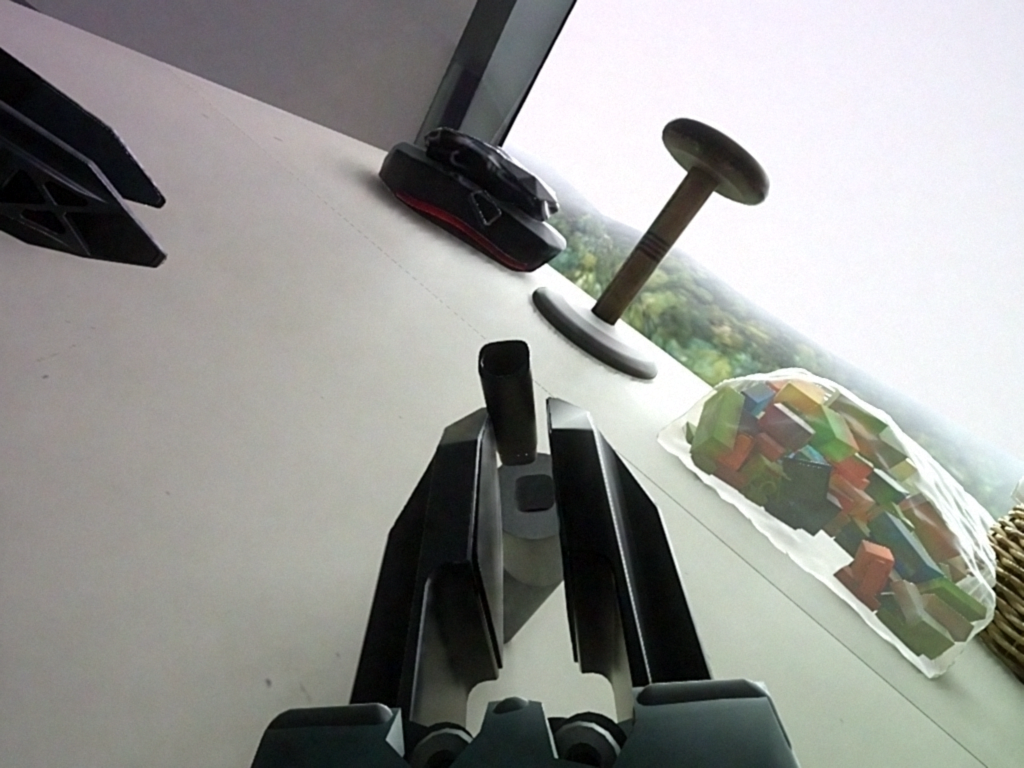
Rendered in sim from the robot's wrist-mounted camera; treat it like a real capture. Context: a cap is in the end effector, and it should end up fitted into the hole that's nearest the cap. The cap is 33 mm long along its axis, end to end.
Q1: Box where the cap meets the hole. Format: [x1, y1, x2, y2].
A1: [430, 330, 640, 540]
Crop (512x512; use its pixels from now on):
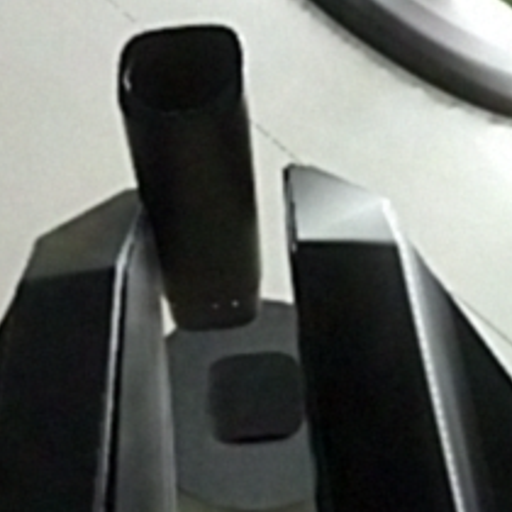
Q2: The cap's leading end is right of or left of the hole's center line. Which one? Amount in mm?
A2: Left, 2.9 mm
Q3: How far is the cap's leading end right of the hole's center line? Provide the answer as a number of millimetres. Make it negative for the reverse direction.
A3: -2.9
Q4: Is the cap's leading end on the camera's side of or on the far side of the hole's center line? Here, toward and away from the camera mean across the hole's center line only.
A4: Far side
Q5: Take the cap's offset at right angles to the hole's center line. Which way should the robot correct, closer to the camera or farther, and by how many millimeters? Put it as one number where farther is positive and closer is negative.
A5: -2.7 mm
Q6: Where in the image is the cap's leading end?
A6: (215, 292)
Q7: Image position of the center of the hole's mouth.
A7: (254, 396)
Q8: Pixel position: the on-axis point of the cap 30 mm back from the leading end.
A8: (185, 95)
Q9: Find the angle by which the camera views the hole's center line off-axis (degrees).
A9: 29°
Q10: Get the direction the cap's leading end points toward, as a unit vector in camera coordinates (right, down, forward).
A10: [0.09, 0.65, 0.75]
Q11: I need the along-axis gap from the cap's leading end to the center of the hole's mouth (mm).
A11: 17.2 mm
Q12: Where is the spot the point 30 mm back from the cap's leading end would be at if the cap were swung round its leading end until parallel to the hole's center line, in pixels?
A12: (189, 90)
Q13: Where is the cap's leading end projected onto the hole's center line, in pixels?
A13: (245, 311)
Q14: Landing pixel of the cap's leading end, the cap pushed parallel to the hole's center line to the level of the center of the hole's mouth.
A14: (226, 378)
